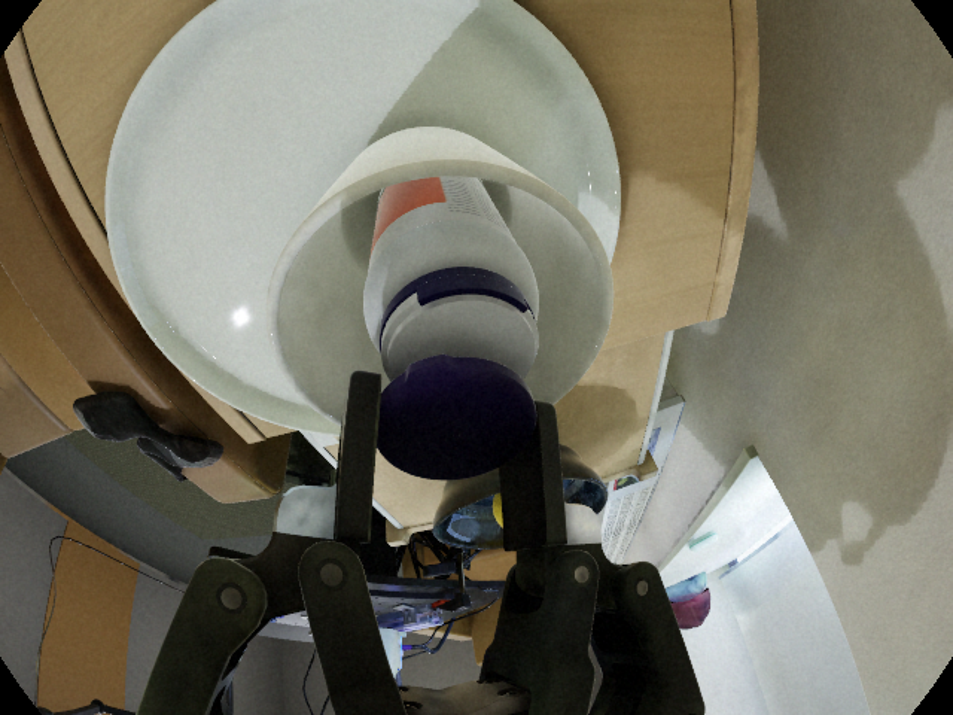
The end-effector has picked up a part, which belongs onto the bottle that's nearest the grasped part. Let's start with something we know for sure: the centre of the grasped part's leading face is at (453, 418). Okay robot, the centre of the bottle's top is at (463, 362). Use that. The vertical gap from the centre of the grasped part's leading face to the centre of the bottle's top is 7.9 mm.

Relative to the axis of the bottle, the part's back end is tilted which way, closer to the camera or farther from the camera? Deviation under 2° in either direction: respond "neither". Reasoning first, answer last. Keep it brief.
If it were straight, the part would be seen about 52° from end-on
It's seen about 47° from end-on
Its back end leans 52 - 47 = 5° closer to the camera, so its leading end points farther from the camera
=> closer

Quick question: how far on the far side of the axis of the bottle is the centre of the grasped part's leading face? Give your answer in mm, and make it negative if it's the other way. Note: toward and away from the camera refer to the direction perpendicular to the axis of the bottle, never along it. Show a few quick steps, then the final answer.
Leading end at (453, 418), bottle at (463, 362)
Gap along the axis ≈ 7.9 mm
Pushed straight on, it lands at (449, 394)
Its miss has a component of 28.4 px farther from the camera
Scale that way ≈ 2.87 px/mm
Offset = 28.4 / 2.87 = 9.9 mm
=> 9.9

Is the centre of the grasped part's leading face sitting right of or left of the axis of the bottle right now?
left

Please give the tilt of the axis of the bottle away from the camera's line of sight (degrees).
44

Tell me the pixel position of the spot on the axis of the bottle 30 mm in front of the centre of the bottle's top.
(485, 475)

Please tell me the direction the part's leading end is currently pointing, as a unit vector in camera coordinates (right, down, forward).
[-0.16, -0.61, 0.78]

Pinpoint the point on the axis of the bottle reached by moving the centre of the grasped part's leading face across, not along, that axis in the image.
(468, 387)
